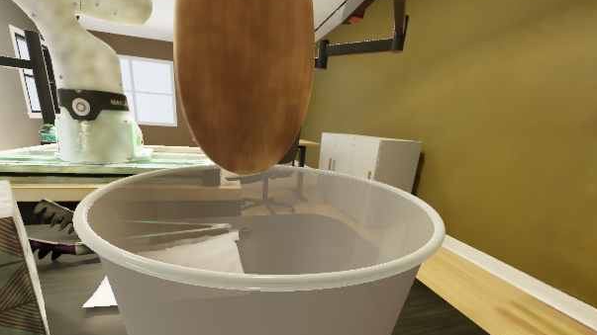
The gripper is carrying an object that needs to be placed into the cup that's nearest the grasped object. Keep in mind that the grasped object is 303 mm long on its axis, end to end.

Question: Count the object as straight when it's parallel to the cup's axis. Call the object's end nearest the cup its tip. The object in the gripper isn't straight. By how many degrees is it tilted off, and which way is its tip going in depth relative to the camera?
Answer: 3.4°, tip toward the camera

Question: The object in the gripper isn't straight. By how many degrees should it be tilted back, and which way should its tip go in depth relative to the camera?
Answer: 3.4°, tip away from the camera

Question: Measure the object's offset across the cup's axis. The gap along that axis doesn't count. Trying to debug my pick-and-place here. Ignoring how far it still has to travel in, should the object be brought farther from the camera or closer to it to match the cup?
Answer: Closer

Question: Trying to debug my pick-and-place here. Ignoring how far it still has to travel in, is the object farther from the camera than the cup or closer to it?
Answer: Farther

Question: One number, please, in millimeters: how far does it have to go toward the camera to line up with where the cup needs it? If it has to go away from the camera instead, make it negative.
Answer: +13.8 mm

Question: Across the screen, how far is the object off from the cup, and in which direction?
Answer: 8.4 mm to the left
